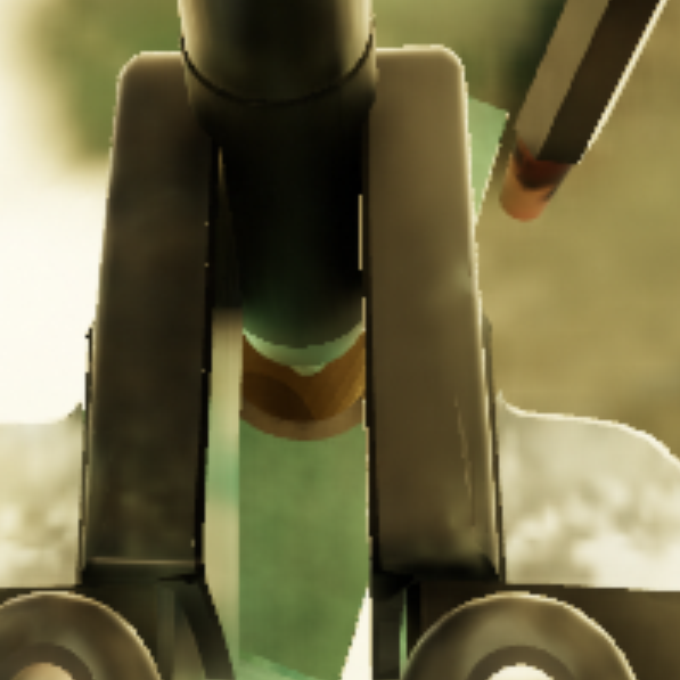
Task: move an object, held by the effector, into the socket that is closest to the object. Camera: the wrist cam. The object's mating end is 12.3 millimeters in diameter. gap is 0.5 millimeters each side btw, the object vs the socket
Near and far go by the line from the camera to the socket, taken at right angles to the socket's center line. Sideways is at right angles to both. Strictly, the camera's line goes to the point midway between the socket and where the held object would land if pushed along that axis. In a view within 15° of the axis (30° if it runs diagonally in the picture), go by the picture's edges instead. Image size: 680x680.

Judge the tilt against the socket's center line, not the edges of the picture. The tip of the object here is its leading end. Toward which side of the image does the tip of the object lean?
Right

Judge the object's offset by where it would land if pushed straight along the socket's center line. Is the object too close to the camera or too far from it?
Too close

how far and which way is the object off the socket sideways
1.4 mm right

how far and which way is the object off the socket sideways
1.4 mm right

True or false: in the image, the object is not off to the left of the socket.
True
